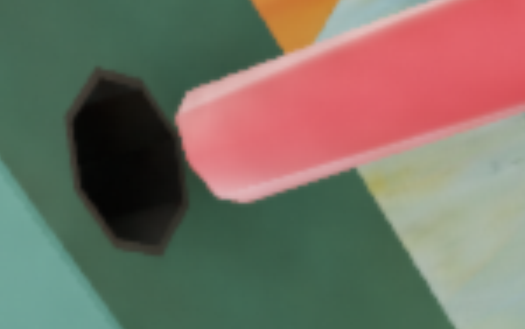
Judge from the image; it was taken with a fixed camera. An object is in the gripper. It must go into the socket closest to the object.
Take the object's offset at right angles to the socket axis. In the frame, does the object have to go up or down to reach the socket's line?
It has to go up in the frame.

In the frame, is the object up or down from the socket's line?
It's down from the line in the frame.

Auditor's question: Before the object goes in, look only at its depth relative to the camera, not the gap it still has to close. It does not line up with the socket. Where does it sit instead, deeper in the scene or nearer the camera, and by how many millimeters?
Nearer the camera, 1 mm

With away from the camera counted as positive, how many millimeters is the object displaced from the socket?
-1 mm

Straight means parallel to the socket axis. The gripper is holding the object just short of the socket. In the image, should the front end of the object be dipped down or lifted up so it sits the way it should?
up

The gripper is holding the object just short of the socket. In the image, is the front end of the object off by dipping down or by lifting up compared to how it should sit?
down

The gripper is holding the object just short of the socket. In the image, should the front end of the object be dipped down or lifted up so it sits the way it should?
up

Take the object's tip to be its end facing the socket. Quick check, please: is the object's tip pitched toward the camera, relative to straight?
No

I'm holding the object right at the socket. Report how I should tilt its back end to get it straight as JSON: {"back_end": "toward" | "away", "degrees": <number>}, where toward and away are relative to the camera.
{"back_end": "away", "degrees": 3}

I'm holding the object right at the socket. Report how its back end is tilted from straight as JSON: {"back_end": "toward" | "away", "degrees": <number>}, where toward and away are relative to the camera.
{"back_end": "toward", "degrees": 3}
